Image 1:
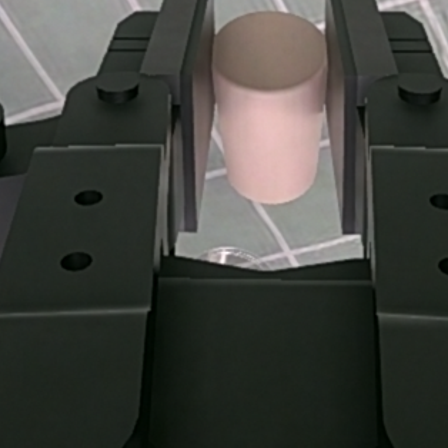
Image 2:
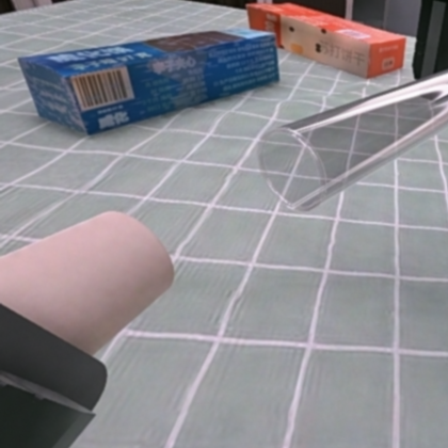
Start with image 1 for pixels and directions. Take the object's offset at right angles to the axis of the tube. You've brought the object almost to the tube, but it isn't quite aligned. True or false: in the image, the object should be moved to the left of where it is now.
True
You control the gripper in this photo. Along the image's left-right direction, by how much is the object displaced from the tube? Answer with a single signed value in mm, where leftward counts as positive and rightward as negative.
-1 mm
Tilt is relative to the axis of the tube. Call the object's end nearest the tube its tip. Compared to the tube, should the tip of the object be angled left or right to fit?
Left.
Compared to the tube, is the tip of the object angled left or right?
Right.
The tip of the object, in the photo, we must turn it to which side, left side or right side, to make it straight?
left
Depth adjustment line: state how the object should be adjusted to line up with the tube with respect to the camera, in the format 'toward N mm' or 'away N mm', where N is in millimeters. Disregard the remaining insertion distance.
toward 3 mm
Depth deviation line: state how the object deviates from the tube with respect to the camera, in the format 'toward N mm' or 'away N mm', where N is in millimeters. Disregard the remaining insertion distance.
away 3 mm
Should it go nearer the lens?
Yes
